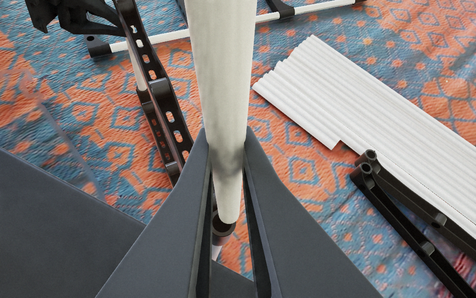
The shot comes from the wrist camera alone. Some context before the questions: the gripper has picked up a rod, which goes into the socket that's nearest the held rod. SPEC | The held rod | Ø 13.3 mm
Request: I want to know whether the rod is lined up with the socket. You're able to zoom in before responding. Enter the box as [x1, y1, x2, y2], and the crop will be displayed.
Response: [160, 170, 260, 270]
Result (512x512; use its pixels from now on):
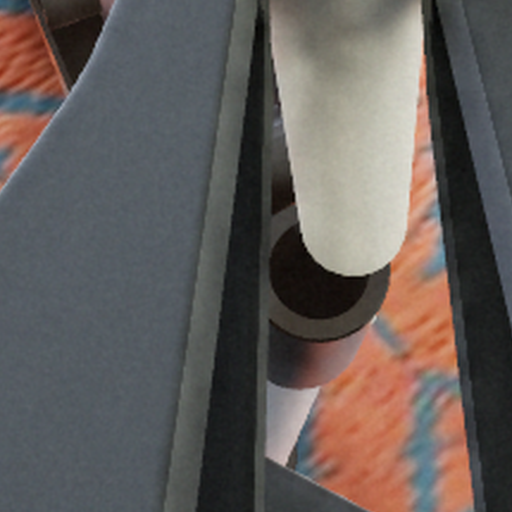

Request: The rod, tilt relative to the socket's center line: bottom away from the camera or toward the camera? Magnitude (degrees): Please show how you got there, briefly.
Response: Bottom at (353, 222)
50 mm back along its center line: (348, 91)
If it were straight, that would be at (402, 77)
The difference has a component of 28.8 px toward the camera
At about 9.6 px/mm, that's 28.8 / 9.6 = 3.0 mm
Its top leans asin(3.0 / 50) = 3° that way, so its bottom points away from the camera
Answer: Away, 3 degrees

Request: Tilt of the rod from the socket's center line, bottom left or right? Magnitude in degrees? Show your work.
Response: Bottom at (353, 222)
50 mm back along its center line: (348, 91)
If it were straight, that would be at (402, 77)
The difference has a component of 47.0 px left
At about 10.28 px/mm, that's 47.0 / 10.28 = 4.6 mm
Its top leans asin(4.6 / 50) = 5° that way, so its bottom points right
Answer: Right, 5 degrees

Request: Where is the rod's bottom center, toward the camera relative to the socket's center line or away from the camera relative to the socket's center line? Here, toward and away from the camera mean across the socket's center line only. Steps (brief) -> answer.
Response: Bottom at (353, 222), socket at (319, 268)
Gap along the axis ≈ 15.5 mm
Pushed straight in, it lands at (342, 255)
Its miss has a component of 19.9 px away from the camera
Scale that way ≈ 7.37 px/mm
Offset = 19.9 / 7.37 = 2.7 mm
Answer: Away
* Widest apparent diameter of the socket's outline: 102 px
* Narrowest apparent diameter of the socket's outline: 99 px
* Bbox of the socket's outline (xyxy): [269, 219, 369, 319]
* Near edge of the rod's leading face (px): (338, 273)
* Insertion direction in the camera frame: [-0.12, 0.47, 0.87]
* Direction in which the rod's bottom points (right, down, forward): [-0.02, 0.45, 0.89]
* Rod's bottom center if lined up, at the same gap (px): (328, 236)
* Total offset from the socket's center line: 3.7 mm
